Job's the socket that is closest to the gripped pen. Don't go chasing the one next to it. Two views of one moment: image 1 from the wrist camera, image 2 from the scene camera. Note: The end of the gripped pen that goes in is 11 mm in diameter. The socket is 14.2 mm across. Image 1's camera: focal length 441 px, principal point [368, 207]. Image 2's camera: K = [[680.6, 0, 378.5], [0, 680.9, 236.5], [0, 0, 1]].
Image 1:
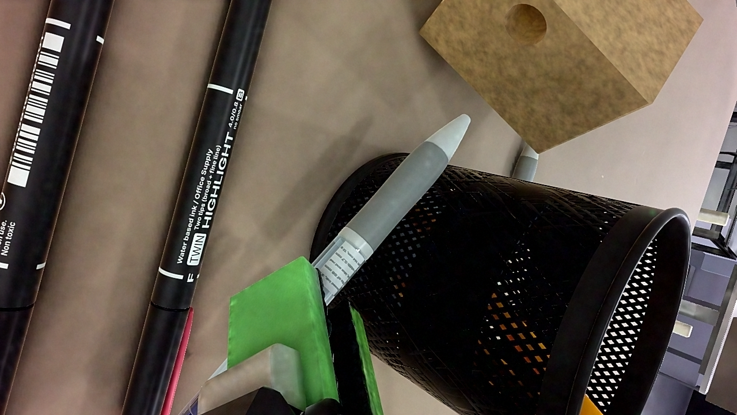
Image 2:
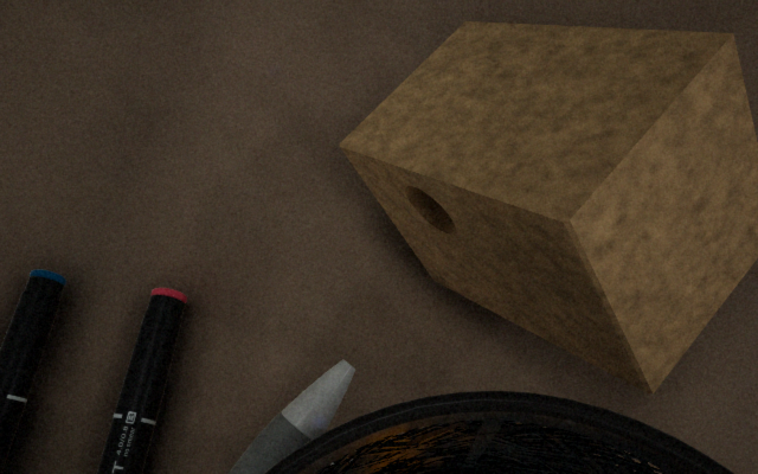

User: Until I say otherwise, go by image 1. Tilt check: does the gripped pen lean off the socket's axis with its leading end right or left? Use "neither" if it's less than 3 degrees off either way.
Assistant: neither
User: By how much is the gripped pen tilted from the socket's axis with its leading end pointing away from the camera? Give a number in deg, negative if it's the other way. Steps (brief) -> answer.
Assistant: Leading end at [466, 117]
50 mm back along its center line: [359, 238]
If it were straight, that would be at [366, 237]
The difference has a component of 5.6 px farther from the camera
At about 1.08 px/mm, that's 5.6 / 1.08 = 5.2 mm
Its back end leans asin(5.2 / 50) = 6° that way, so its leading end points closer to the camera
Answer: -6
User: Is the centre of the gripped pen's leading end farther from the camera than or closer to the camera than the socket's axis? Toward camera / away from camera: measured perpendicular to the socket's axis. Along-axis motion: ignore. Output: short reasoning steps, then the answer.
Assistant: Image 1: leading end at [466, 117], socket at [525, 25]
Image 2: leading end at [349, 364], socket at [430, 210]
Let g be the gap along the axis, d the offset away from image 1's camera, and s the offset to the right in image 1
s ≈ 4.7 mm
In image 1 it looks 29.1 mm out along the axis: 0.65 g + 0.76 d - 0.02 s = 29.1
In image 2 it looks 33.4 mm out along the axis: 0.95 g + 0.15 d - 0.27 s = 33.4
Solving: g = 35.2 mm, d = 8.3 mm
Answer: Farther
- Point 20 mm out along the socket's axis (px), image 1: [492, 62]
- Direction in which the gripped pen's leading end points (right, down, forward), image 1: [0.65, -0.72, 0.25]
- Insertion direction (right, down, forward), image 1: [0.61, -0.71, 0.35]
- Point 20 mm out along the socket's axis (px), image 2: [366, 277]
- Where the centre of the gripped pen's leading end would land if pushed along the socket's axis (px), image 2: [462, 241]
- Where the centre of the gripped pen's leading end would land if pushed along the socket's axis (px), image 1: [522, 50]
